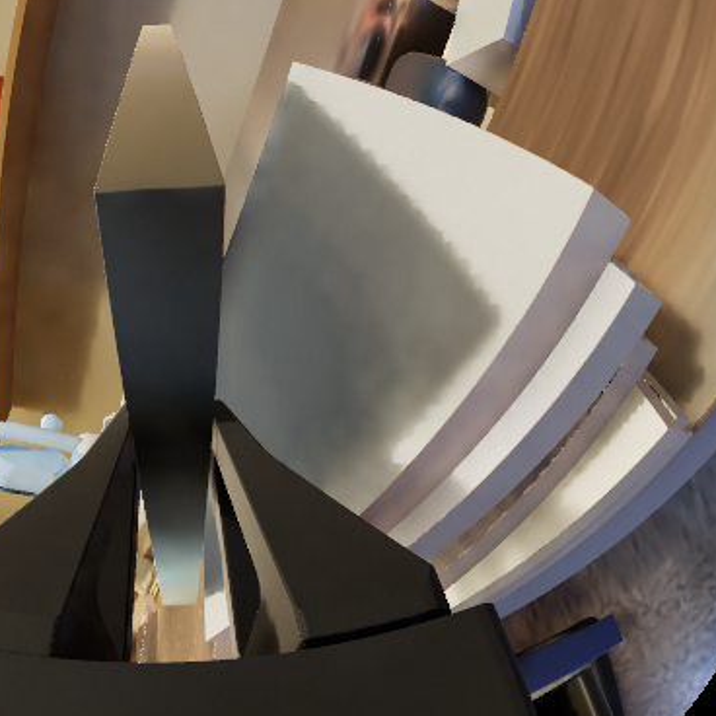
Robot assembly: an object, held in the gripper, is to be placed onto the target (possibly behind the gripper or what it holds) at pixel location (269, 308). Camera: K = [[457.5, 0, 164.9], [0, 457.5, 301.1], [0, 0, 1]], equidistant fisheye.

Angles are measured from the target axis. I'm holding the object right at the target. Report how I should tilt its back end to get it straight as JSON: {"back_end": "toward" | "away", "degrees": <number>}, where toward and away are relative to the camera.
{"back_end": "toward", "degrees": 7}

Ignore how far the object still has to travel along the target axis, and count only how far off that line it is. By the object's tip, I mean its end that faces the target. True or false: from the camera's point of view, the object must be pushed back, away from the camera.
False

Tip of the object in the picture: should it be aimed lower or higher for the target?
lower
